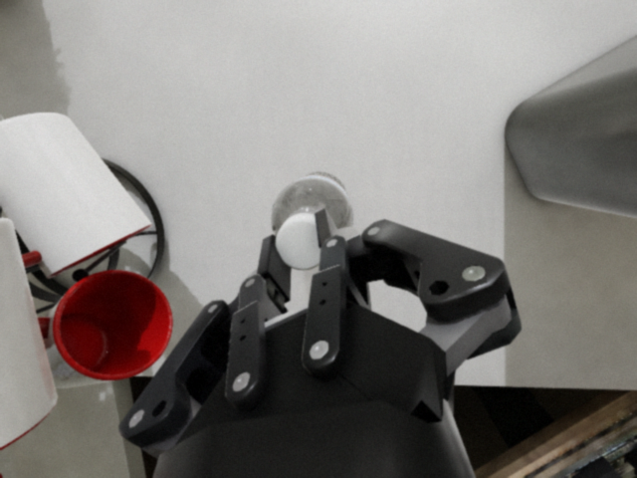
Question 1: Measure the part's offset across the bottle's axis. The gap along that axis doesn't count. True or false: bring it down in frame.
True
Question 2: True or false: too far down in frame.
False
